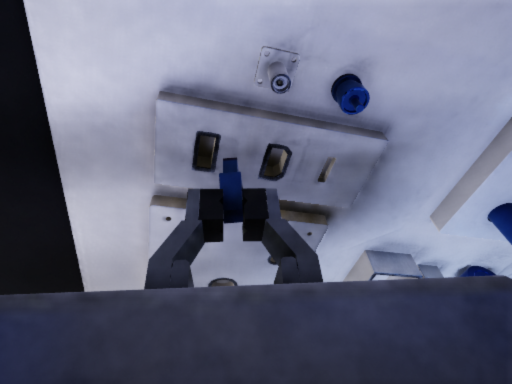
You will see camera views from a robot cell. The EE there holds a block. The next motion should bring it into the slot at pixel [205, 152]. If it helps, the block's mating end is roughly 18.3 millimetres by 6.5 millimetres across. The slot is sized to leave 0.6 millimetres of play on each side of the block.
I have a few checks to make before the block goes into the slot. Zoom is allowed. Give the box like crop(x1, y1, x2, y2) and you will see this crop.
crop(160, 100, 300, 240)
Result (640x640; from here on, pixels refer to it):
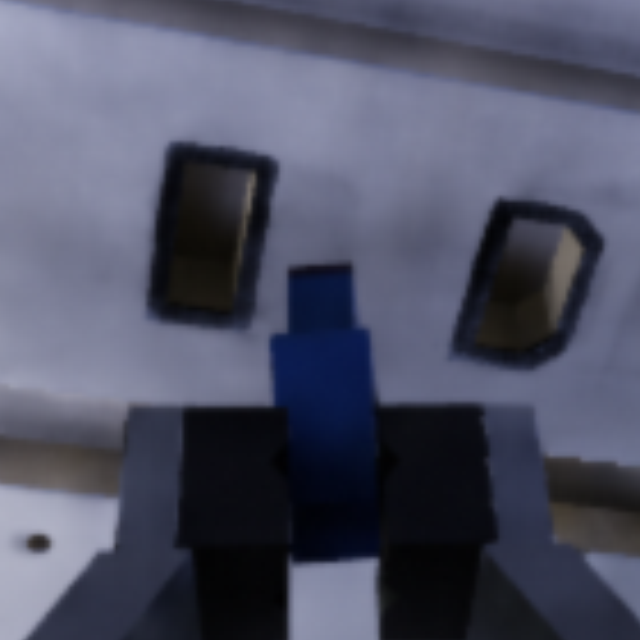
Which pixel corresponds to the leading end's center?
(329, 326)
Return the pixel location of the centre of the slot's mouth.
(209, 241)
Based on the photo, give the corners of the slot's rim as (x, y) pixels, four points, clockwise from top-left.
(184, 159), (257, 171), (232, 315), (164, 305)
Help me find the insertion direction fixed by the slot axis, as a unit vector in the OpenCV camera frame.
[-0.07, -0.66, 0.75]
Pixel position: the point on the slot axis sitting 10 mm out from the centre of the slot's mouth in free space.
(204, 294)
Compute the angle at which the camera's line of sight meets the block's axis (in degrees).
47 degrees
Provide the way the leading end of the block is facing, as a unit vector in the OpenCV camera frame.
[-0.06, -0.77, 0.63]
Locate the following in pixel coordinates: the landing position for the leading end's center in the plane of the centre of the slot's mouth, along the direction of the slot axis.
(328, 254)
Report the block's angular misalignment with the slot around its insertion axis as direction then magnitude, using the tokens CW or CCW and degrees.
CCW 16
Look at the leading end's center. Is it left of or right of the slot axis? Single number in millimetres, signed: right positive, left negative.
13.1
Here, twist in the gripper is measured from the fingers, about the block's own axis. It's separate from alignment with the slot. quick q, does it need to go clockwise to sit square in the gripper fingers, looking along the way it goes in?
yes
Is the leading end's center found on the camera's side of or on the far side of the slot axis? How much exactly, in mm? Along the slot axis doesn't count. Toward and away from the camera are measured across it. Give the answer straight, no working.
far side, 1.0 mm
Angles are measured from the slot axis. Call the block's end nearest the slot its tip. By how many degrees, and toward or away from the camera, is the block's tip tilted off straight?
9 degrees, toward the camera.
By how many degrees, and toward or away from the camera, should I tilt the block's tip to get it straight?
9 degrees, away from the camera.
